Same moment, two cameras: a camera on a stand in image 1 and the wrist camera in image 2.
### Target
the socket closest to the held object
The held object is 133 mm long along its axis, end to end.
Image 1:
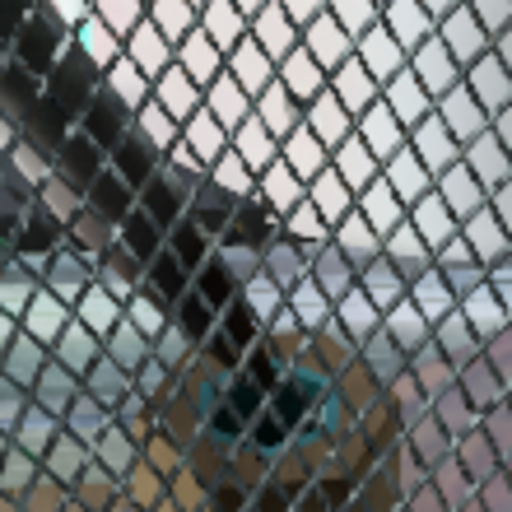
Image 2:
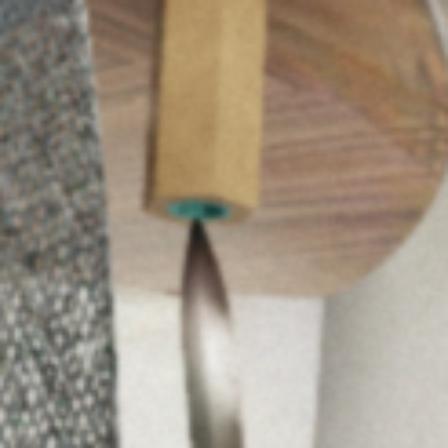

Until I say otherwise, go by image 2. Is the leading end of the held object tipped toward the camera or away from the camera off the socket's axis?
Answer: Away
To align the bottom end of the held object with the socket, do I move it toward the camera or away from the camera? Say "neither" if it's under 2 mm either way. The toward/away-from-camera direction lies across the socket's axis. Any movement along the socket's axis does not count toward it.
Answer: neither
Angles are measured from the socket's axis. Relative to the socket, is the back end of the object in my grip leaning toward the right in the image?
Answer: Yes
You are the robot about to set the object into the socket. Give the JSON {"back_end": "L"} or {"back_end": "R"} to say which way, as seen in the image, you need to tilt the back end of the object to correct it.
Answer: {"back_end": "L"}
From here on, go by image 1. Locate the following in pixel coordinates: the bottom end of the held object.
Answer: (272, 391)
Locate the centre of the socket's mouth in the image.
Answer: (268, 406)
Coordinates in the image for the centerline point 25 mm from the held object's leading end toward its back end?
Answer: (100, 167)
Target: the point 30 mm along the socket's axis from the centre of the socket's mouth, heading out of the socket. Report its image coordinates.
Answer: (266, 82)
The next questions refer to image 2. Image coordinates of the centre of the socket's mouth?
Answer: (199, 210)
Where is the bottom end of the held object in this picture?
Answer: (196, 220)
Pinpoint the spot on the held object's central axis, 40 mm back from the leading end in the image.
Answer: (214, 403)
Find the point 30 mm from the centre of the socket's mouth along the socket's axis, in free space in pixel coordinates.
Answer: (189, 380)
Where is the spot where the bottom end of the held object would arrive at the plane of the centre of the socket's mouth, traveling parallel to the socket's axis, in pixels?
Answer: (196, 210)
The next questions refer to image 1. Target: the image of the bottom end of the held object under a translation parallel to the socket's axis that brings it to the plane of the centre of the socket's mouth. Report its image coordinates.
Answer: (272, 409)
